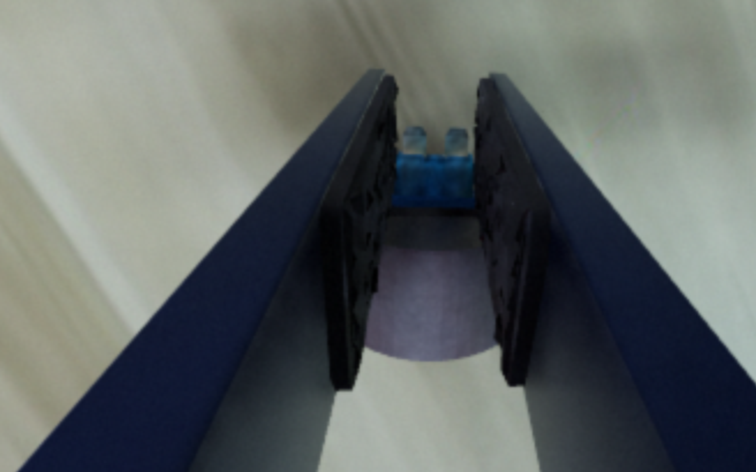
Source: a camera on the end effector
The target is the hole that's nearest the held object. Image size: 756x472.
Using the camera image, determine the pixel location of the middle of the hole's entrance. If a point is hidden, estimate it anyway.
(434, 208)

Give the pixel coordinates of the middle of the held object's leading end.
(434, 201)

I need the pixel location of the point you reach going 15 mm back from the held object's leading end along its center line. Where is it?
(435, 143)

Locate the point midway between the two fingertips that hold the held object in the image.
(435, 129)

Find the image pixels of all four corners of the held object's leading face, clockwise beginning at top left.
(394, 193), (473, 196), (475, 209), (391, 206)

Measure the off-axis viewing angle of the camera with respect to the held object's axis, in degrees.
56.8°

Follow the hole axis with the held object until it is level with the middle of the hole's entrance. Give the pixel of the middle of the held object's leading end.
(433, 208)

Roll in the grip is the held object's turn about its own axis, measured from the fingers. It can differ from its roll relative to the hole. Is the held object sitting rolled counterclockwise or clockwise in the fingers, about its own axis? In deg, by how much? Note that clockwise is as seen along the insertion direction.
Clockwise, 1.5°

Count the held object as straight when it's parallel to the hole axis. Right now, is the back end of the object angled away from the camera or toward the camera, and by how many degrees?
Toward the camera, 14.2 degrees

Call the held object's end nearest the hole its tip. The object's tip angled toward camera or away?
away

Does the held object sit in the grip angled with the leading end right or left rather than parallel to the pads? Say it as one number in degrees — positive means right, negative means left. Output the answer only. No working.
0.0

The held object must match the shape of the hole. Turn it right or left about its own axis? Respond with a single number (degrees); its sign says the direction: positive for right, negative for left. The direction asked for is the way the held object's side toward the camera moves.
+2.0

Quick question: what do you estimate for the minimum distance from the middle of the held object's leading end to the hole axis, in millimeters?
0.2 mm
